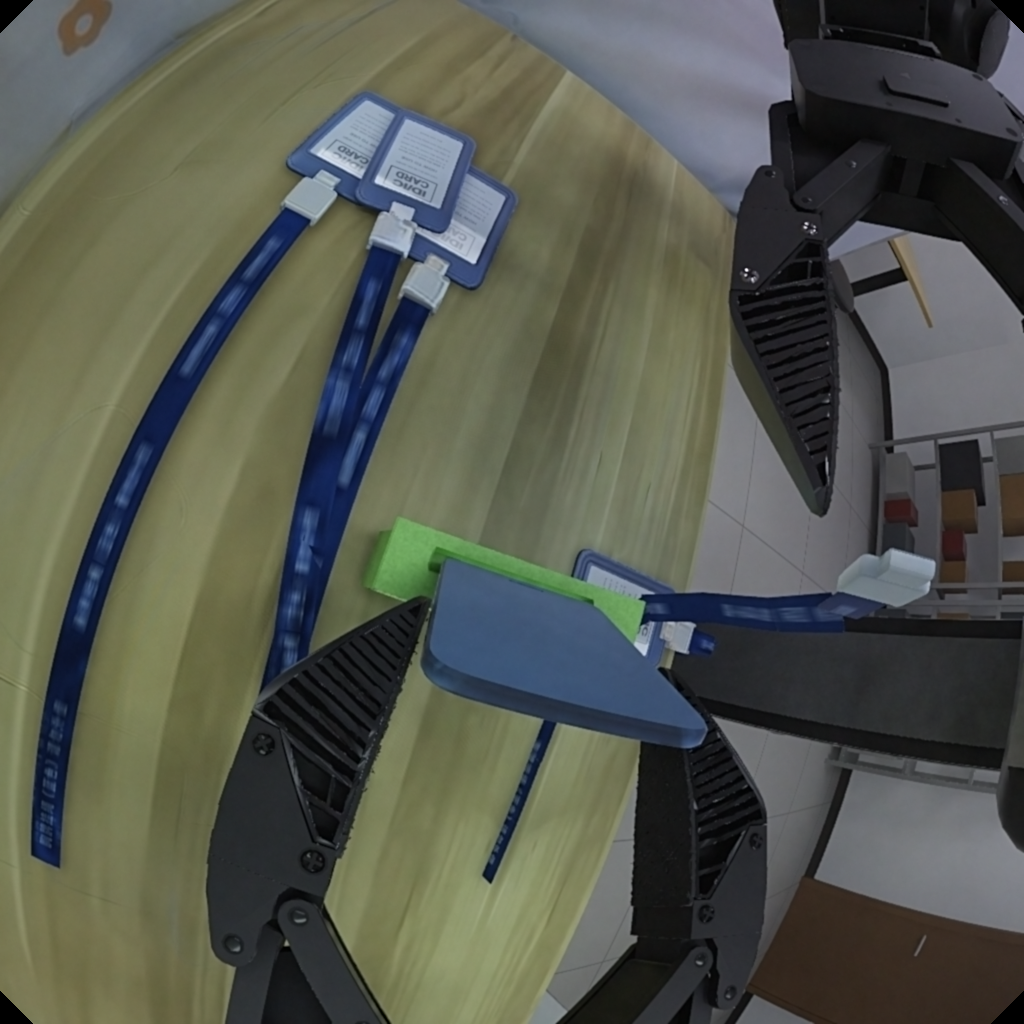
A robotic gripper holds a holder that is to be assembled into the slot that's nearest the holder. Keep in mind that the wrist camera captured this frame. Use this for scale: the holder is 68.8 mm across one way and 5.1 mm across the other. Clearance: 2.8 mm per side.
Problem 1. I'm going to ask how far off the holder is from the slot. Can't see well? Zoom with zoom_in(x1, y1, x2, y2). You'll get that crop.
zoom_in(330, 220, 830, 720)
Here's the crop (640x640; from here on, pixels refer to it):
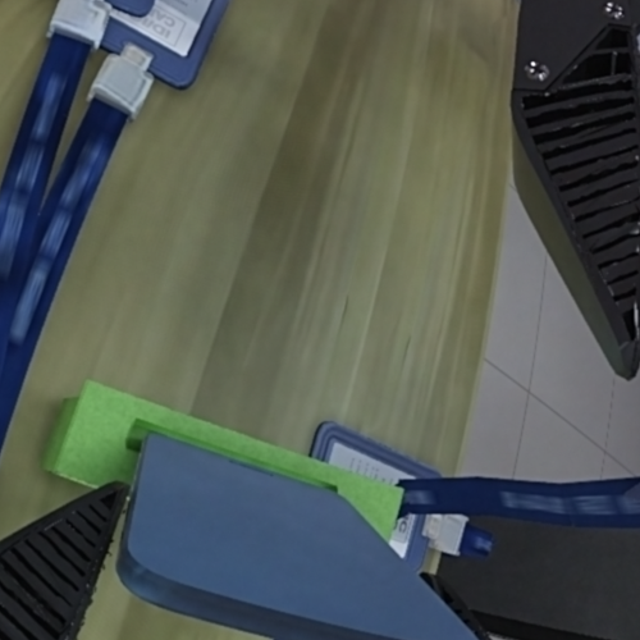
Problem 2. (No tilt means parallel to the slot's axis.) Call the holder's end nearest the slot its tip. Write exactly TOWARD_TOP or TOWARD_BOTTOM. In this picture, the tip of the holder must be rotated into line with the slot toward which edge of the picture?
TOWARD_BOTTOM
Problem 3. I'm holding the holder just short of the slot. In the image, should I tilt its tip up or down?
Down
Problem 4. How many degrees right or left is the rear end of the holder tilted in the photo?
5.9° left.
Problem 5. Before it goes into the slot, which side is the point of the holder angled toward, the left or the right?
It's angled toward the right.
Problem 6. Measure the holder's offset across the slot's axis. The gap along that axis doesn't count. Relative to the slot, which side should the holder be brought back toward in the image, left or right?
Left
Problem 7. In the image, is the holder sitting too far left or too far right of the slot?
Right
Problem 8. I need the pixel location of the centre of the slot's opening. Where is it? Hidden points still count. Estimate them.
(234, 468)
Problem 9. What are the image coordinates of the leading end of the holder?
(245, 469)
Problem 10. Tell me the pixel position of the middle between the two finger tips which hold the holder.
(284, 511)
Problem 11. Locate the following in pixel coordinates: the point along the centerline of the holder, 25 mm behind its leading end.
(255, 490)
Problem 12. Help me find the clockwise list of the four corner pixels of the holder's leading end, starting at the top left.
(159, 432), (331, 489), (326, 503), (154, 447)
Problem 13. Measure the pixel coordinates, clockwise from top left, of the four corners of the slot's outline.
(133, 416), (339, 486), (331, 516), (122, 447)
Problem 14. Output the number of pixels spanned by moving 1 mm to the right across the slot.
3.0
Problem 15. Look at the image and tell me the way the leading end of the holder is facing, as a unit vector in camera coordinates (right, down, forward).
[-0.10, -0.09, 0.99]
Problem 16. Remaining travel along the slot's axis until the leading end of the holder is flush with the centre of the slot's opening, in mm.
Unclear from nearly end-on: about 0 to 17 mm. A side view would settle it.
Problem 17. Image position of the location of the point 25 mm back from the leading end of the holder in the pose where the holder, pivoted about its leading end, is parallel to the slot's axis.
(264, 465)
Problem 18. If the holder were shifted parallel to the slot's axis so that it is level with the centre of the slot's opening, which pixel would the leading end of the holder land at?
(242, 470)
